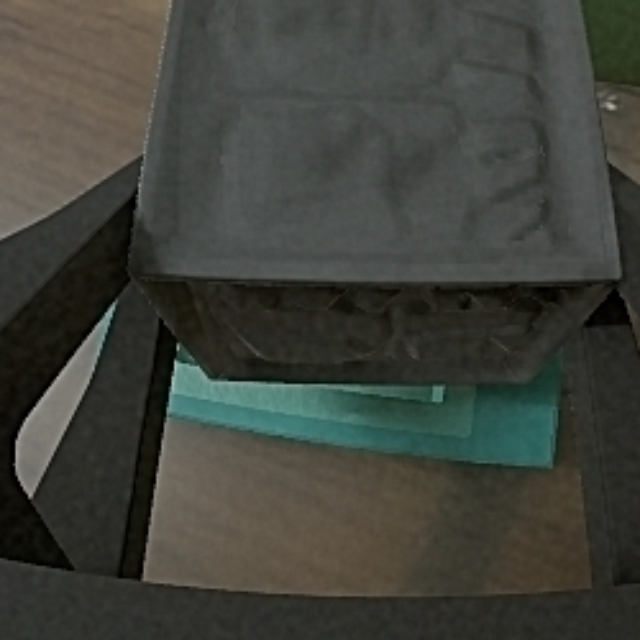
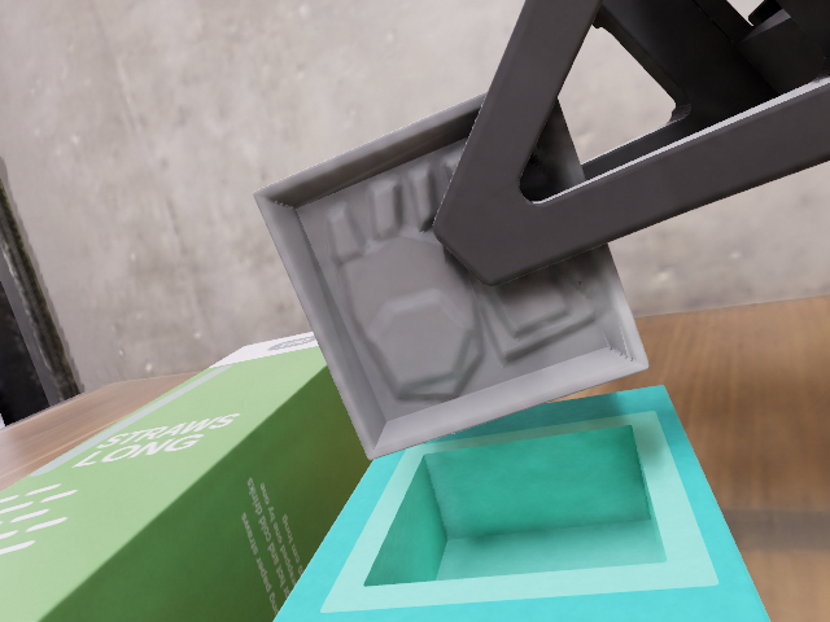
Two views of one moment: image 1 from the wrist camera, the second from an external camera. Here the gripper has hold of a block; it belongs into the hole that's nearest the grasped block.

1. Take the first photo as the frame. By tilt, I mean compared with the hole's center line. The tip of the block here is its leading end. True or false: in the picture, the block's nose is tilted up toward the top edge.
False
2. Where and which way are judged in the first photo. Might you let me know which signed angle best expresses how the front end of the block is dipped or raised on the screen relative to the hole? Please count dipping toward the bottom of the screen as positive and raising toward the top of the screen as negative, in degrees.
+7°
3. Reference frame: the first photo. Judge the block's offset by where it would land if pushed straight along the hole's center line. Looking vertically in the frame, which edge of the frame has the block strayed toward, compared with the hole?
The bottom edge
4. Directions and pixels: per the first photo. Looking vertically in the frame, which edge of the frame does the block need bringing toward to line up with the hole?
The top edge
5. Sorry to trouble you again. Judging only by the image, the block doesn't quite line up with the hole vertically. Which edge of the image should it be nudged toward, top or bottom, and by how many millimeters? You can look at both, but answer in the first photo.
Top, 2.7 mm
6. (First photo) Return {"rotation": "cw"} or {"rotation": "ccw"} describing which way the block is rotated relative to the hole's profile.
{"rotation": "ccw"}
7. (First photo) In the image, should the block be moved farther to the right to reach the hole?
No
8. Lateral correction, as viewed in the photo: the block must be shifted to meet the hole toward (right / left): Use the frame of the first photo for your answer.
Left
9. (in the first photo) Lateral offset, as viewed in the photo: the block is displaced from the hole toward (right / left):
Right
